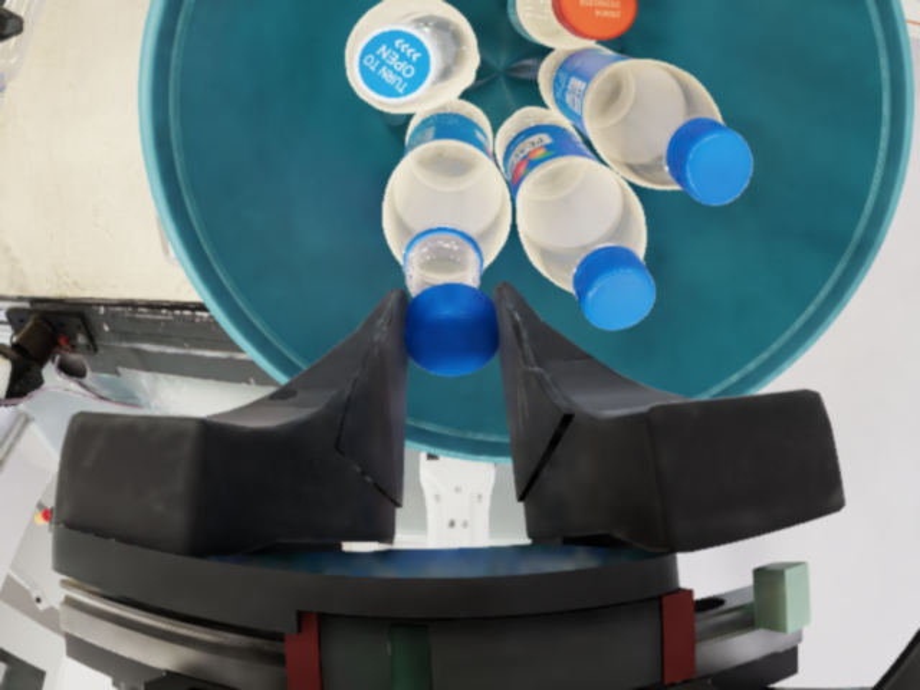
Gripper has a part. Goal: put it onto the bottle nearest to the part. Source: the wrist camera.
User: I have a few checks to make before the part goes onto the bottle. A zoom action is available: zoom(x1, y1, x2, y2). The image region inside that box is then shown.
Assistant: zoom(370, 220, 520, 370)
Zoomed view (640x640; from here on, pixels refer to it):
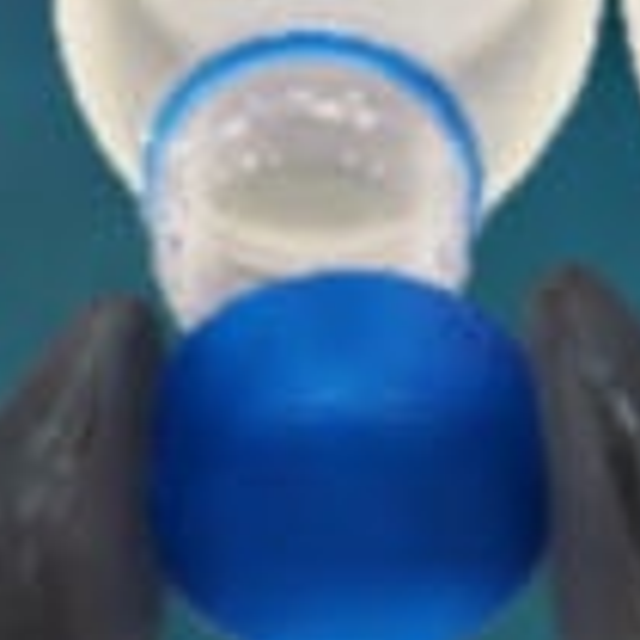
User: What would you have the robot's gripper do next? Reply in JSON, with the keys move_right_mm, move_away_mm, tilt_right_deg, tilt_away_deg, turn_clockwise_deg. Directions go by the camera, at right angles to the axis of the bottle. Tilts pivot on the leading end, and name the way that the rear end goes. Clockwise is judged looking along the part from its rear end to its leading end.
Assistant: {"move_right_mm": -3.5, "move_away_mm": -2.4, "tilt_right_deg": -2, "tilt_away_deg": -4, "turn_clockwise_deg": 0}
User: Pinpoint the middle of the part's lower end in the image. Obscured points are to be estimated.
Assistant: (347, 426)
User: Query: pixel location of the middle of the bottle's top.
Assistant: (308, 272)
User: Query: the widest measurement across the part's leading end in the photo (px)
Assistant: 391 px
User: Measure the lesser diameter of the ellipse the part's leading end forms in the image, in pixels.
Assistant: 296 px
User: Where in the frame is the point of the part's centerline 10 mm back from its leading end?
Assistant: (350, 517)
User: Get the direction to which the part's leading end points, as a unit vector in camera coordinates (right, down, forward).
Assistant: [-0.04, -0.70, 0.71]
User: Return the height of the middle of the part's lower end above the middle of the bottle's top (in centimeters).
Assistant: 1.8 cm
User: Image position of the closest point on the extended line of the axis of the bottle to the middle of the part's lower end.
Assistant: (302, 400)
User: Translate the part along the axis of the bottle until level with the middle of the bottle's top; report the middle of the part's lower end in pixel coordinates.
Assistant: (349, 296)
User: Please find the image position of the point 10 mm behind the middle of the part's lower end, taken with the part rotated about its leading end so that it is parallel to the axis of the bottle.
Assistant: (346, 510)
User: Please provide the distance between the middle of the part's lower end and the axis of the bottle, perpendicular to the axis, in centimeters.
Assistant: 0.4 cm
